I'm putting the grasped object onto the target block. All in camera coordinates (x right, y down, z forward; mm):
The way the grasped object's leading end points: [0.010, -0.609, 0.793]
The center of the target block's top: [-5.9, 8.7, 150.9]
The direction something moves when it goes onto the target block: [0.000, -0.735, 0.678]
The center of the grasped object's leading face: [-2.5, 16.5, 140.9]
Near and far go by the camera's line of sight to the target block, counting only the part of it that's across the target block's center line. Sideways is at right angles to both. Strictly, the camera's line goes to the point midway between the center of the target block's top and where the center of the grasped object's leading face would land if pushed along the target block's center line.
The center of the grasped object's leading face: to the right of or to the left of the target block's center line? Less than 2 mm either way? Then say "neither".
right
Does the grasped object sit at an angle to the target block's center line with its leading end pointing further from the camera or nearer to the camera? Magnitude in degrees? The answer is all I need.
further, 10 degrees
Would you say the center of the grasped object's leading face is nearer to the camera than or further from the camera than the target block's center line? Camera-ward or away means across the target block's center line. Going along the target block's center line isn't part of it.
nearer
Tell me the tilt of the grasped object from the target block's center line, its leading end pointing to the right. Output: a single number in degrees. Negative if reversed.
+1
